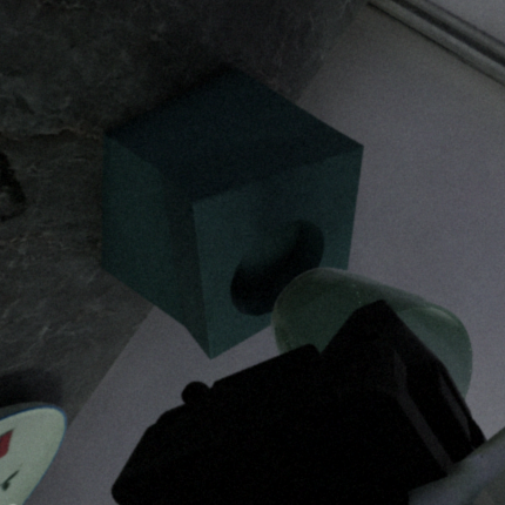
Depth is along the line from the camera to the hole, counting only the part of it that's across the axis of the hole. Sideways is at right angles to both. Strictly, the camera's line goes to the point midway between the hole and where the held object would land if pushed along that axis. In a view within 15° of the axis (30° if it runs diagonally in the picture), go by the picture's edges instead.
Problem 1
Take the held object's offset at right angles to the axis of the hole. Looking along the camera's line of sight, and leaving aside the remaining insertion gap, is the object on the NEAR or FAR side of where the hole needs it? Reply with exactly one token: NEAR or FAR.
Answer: FAR
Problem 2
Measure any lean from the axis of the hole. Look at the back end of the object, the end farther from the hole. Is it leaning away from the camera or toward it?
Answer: Toward it
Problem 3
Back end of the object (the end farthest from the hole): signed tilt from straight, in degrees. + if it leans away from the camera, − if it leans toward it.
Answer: -26°
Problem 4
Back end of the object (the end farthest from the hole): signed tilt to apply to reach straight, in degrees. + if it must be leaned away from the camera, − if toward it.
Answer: 26°
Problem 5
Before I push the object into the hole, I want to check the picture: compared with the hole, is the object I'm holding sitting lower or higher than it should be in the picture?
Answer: lower
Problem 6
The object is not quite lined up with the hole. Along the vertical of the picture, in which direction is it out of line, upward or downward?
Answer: Downward
